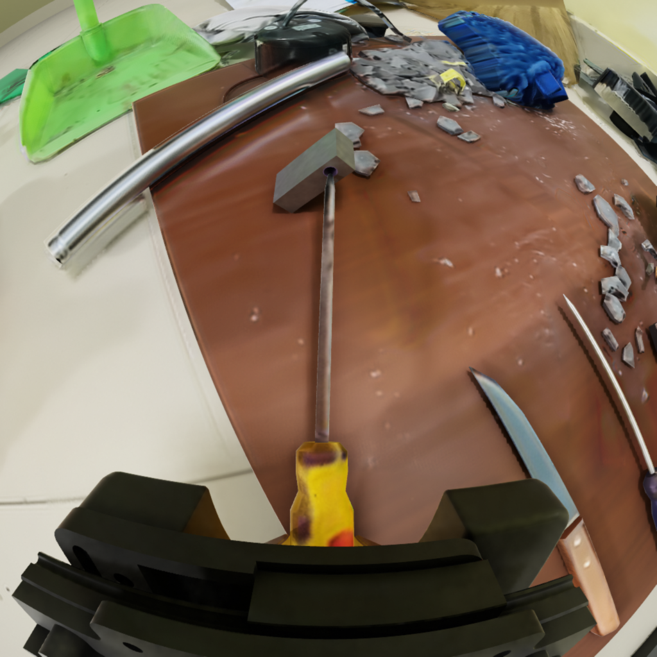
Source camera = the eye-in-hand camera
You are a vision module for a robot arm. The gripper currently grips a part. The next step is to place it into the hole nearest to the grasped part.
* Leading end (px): [330, 175]

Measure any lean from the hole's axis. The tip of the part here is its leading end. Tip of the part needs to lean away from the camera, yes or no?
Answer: Yes

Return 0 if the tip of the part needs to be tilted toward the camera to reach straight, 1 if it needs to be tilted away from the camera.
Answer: 1

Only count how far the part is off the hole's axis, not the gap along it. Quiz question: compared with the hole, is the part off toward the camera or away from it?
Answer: Away from it

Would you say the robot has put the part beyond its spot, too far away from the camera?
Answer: Yes

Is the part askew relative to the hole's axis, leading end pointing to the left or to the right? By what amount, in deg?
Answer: 1° right
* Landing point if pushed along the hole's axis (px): [330, 174]
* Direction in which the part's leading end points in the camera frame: [0.00, -0.96, 0.28]
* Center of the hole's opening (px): [330, 171]
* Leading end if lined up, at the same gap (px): [330, 172]
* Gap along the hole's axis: 1 mm
